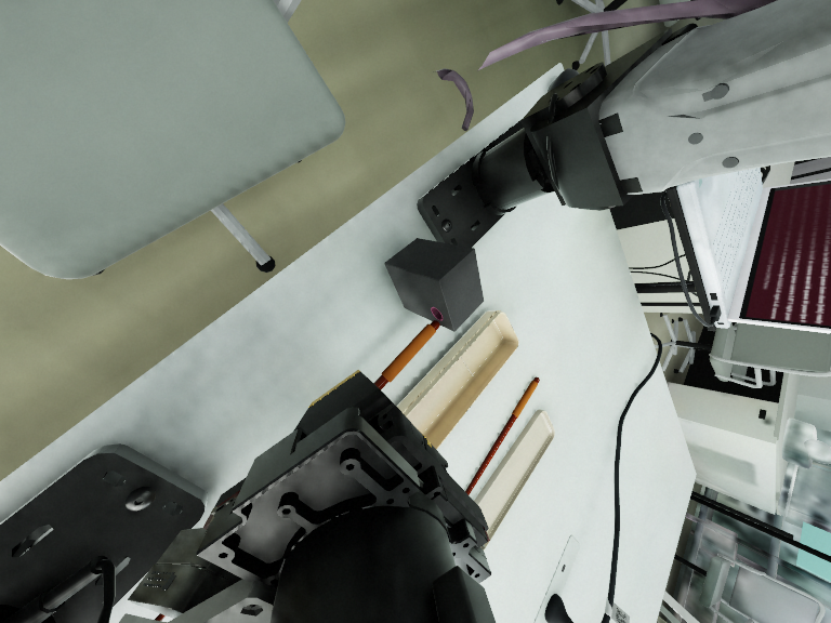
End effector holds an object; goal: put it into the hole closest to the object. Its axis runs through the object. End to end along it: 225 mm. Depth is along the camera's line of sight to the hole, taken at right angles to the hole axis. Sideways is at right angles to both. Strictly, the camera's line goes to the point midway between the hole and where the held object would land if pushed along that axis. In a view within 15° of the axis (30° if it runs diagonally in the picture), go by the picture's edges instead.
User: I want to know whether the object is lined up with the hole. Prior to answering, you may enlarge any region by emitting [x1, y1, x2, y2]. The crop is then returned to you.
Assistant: [380, 250, 490, 360]
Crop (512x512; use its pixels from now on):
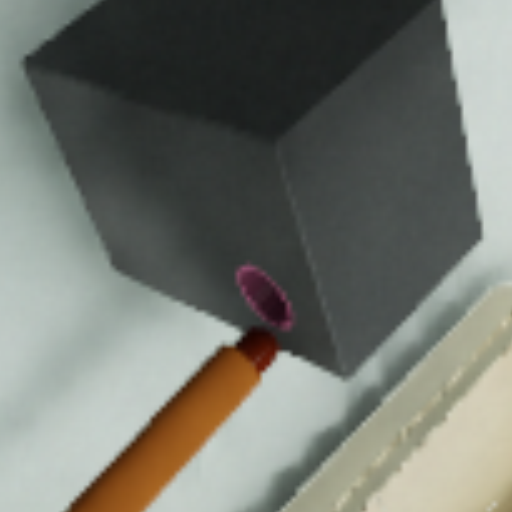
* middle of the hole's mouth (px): (264, 297)
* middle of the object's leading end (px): (268, 335)
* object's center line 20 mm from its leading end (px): (193, 416)
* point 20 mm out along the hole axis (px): (184, 375)
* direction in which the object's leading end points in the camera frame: [0.66, -0.65, 0.38]
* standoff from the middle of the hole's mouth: 0.1 cm
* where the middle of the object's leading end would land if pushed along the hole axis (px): (272, 332)
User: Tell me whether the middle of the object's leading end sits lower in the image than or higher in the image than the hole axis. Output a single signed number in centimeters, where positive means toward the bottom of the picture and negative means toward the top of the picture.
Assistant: 0.5
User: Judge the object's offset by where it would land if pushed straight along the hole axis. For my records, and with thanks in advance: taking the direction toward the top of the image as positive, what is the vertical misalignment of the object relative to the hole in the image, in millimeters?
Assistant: -5 mm
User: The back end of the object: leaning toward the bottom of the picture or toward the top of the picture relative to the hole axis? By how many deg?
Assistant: down, 2°
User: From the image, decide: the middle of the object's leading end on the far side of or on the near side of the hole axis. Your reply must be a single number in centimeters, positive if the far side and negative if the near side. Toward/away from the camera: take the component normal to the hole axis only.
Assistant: 0.7
